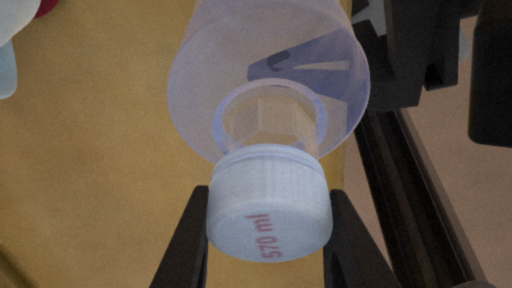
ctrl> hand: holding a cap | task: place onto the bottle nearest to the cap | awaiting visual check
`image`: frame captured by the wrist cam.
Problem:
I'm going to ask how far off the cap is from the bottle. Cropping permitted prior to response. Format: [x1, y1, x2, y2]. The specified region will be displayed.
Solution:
[170, 110, 330, 270]
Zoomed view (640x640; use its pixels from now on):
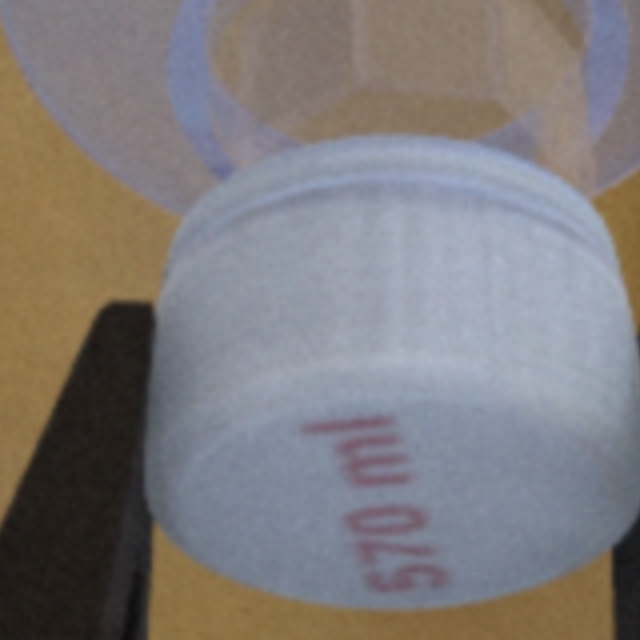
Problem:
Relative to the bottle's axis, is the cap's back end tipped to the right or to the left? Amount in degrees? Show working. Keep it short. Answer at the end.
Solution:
Leading end at (391,275)
10 mm back along its center line: (393,396)
If it were straight, that would be at (393,383)
The difference has a component of 0.7 px to the left
At about 14.91 px/mm, that's 0.7 / 14.91 = 0.0 mm
Its back end leans asin(0.0 / 10) = 0° that way
Answer: 0 degrees
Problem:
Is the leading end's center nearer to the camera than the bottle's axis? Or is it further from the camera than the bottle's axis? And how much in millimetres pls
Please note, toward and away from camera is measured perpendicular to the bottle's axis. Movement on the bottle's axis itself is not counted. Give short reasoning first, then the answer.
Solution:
Leading end at (391,275), bottle at (405,218)
Gap along the axis ≈ 3.6 mm
Pushed straight on, it lands at (390,240)
Its miss has a component of 21.1 px further from the camera
Scale that way ≈ 9.88 px/mm
Offset = 21.1 / 9.88 = 2.1 mm
Answer: Further, 2.1 mm
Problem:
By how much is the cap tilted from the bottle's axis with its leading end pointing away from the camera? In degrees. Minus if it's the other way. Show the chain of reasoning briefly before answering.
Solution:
Leading end at (391,275)
10 mm back along its center line: (393,396)
If it were straight, that would be at (393,383)
The difference has a component of 14.0 px further from the camera
At about 9.75 px/mm, that's 14.0 / 9.75 = 1.4 mm
Its back end leans asin(1.4 / 10) = 8° that way, so its leading end points nearer to the camera
Answer: -8
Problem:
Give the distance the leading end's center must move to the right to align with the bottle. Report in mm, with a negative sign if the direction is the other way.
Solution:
1.2
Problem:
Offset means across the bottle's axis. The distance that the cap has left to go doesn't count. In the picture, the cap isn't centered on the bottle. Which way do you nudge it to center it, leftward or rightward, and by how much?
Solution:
Rightward, 1.2 mm
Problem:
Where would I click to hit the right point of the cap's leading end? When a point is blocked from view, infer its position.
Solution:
(616,270)
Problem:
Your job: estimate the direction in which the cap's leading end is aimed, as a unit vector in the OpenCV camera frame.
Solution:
[0.00, -0.76, 0.65]
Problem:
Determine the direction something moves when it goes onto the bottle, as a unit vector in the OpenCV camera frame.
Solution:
[0.00, -0.65, 0.76]
